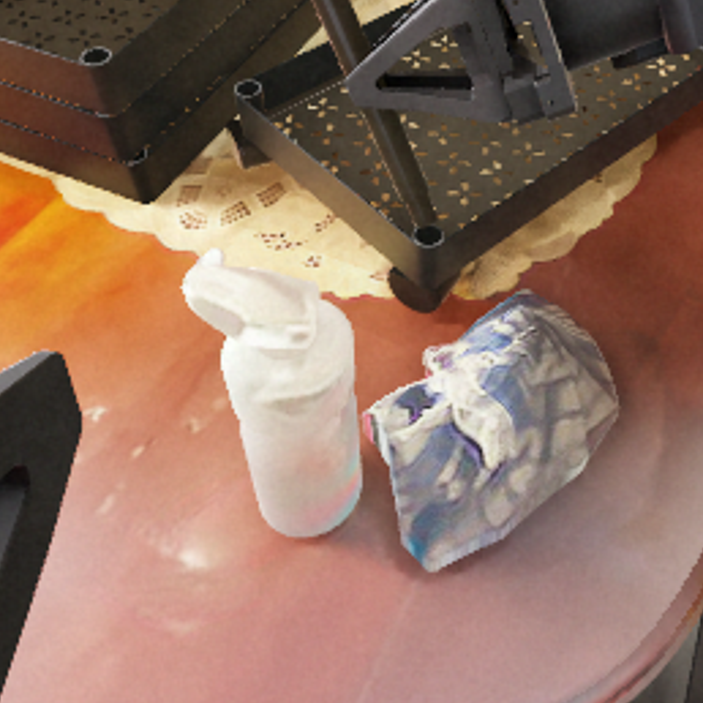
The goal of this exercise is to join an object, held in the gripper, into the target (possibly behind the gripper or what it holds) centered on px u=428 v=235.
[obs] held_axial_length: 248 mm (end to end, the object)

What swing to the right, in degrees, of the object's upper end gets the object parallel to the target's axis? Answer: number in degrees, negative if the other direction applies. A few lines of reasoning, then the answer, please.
Bottom at [426, 221]
50 mm back along its center line: [391, 139]
If it were straight, that would be at [427, 150]
The difference has a component of 37.3 px to the left
At about 2.0 px/mm, that's 37.3 / 2.0 = 18.6 mm
Its upper end leans asin(18.6 / 50) = 22° that way, so its bottom points to the right
Final answer: 22
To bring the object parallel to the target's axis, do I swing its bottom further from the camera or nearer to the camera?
Further
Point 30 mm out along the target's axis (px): [429, 195]
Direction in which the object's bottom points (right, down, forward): [0.35, 0.82, 0.45]
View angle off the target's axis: 43 degrees
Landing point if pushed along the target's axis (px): [426, 226]
